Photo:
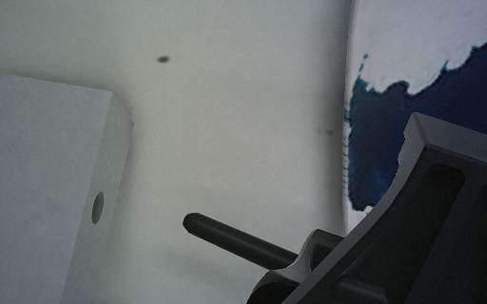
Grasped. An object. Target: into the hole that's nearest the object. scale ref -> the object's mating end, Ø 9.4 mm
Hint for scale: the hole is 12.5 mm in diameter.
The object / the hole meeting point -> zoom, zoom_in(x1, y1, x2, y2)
zoom_in(30, 44, 290, 304)
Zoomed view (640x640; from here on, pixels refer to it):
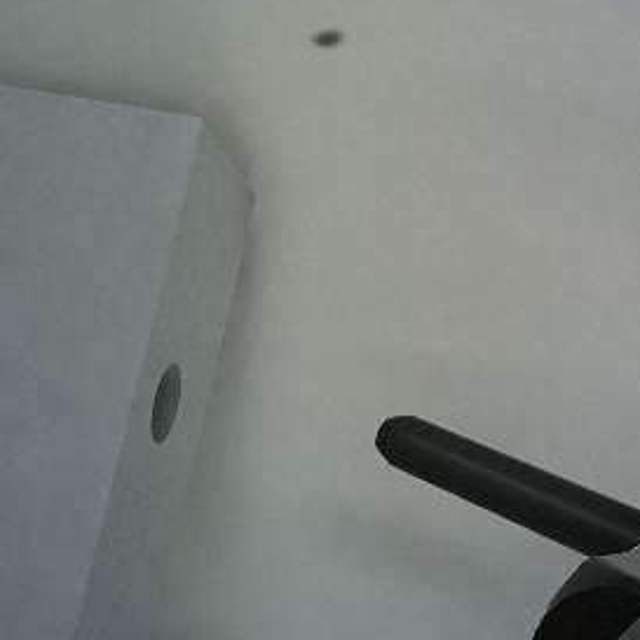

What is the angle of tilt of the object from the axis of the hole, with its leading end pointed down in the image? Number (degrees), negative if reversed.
-13.3

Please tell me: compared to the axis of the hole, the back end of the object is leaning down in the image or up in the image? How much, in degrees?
13.3° down

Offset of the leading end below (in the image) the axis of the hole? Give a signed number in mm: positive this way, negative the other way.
-1.6

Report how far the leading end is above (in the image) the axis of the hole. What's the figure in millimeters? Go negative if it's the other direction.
1.6

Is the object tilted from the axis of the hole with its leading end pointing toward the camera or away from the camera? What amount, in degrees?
5.5° away

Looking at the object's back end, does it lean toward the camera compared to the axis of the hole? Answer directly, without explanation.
Yes

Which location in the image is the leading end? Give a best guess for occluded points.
x=379, y=430

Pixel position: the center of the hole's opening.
x=166, y=403

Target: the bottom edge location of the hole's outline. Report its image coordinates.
x=157, y=444

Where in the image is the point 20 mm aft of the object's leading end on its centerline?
x=498, y=482

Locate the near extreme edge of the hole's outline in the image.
x=153, y=401

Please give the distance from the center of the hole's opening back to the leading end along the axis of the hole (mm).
33.0

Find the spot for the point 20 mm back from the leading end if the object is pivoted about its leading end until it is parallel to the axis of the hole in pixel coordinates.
x=508, y=453

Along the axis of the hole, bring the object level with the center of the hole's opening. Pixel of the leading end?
x=168, y=393
